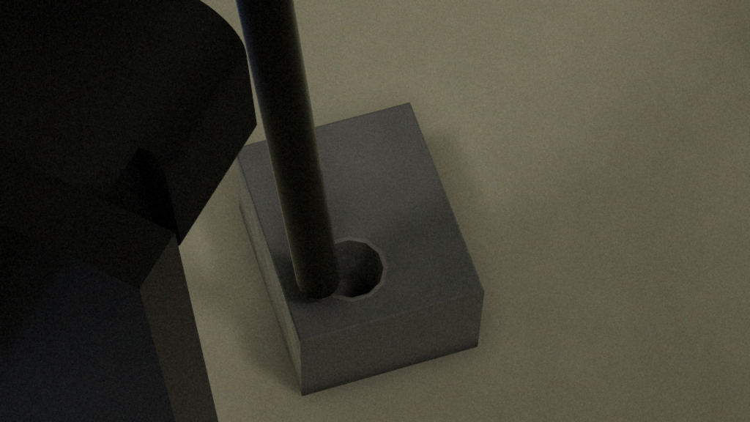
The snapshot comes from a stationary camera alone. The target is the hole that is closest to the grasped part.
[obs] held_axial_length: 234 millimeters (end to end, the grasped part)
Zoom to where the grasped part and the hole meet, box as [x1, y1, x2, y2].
[230, 160, 450, 380]
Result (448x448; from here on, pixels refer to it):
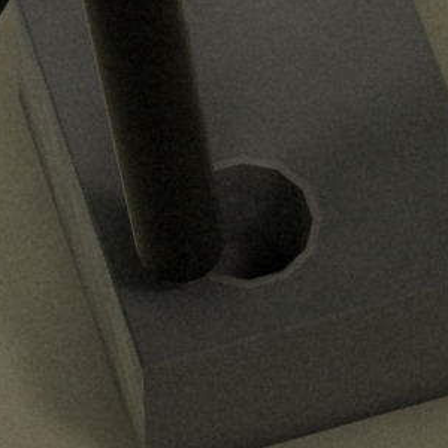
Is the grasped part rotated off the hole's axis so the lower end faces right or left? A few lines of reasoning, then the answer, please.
Lower end at (180, 242)
30 mm back along its center line: (154, 106)
If it were straight, that would be at (177, 83)
The difference has a component of 23.3 px left
At about 10.99 px/mm, that's 23.3 / 10.99 = 2.1 mm
Its upper end leans asin(2.1 / 30) = 4° that way, so its lower end points right
Answer: right
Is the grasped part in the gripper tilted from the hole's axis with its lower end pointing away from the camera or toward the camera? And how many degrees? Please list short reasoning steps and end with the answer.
Lower end at (180, 242)
30 mm back along its center line: (154, 106)
If it were straight, that would be at (177, 83)
The difference has a component of 21.6 px toward the camera
At about 9.4 px/mm, that's 21.6 / 9.4 = 2.3 mm
Its upper end leans asin(2.3 / 30) = 4° that way, so its lower end points away from the camera
Answer: 4° away
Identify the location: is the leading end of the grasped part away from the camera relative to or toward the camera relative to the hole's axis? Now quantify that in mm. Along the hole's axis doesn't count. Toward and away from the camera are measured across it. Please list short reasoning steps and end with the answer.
Lower end at (180, 242), hole at (245, 221)
Gap along the axis ≈ 5.9 mm
Pushed straight in, it lands at (181, 271)
Its miss has a component of 49.7 px toward the camera
Scale that way ≈ 8.85 px/mm
Offset = 49.7 / 8.85 = 5.6 mm
Answer: 5.6 mm toward
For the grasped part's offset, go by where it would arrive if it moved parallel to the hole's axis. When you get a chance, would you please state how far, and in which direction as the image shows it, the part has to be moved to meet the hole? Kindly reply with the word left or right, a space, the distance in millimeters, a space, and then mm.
right 6.4 mm
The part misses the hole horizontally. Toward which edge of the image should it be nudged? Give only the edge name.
right
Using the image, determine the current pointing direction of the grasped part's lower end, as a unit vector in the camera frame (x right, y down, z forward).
[0.06, 0.44, 0.89]
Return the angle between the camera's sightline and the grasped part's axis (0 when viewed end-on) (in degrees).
25
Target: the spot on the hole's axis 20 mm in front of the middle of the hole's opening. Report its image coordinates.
(246, 118)
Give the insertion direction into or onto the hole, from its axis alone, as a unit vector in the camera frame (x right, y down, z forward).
[-0.01, 0.51, 0.86]
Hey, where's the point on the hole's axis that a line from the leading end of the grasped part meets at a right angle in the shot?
(246, 191)
